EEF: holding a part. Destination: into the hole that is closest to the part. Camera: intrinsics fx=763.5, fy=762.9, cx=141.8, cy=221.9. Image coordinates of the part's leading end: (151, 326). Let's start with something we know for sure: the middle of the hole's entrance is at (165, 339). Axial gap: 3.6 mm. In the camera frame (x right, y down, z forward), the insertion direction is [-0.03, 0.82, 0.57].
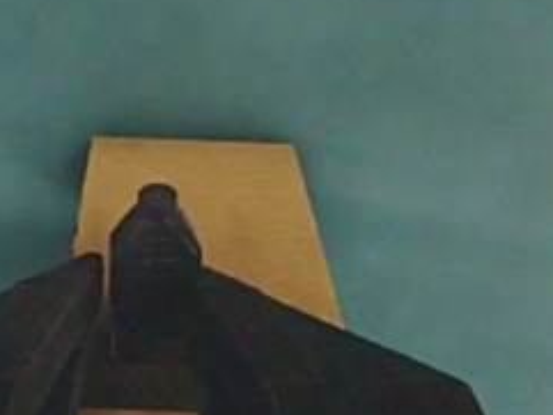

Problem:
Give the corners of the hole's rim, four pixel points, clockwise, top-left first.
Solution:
(114, 313), (216, 317), (220, 367), (110, 363)
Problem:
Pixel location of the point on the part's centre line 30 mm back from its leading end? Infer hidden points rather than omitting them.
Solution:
(157, 215)
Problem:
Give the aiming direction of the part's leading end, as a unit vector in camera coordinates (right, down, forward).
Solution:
[-0.03, 0.80, 0.60]
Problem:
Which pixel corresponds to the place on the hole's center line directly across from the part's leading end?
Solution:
(166, 327)
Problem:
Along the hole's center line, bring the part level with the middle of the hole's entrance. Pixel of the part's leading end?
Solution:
(151, 338)
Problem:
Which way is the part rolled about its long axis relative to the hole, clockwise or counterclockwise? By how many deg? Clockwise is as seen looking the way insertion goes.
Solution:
Counterclockwise, 10°
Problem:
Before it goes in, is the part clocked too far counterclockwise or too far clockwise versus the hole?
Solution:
counterclockwise
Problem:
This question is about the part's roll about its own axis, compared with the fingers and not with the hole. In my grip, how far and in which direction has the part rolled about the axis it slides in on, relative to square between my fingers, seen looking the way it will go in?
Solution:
10° counterclockwise
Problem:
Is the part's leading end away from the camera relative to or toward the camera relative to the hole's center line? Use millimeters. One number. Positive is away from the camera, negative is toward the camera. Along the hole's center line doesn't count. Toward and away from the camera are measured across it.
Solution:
+0.2
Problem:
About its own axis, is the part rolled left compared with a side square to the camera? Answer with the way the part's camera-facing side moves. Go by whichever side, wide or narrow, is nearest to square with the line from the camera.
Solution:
No
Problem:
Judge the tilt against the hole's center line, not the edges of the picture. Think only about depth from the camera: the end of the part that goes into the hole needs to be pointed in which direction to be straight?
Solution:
Toward the camera
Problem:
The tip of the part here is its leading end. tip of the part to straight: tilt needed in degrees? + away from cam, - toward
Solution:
-2°
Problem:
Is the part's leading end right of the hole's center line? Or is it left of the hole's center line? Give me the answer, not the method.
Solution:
Left
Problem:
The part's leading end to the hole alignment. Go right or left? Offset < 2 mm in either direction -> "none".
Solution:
Right
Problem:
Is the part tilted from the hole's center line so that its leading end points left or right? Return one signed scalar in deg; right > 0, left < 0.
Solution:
0
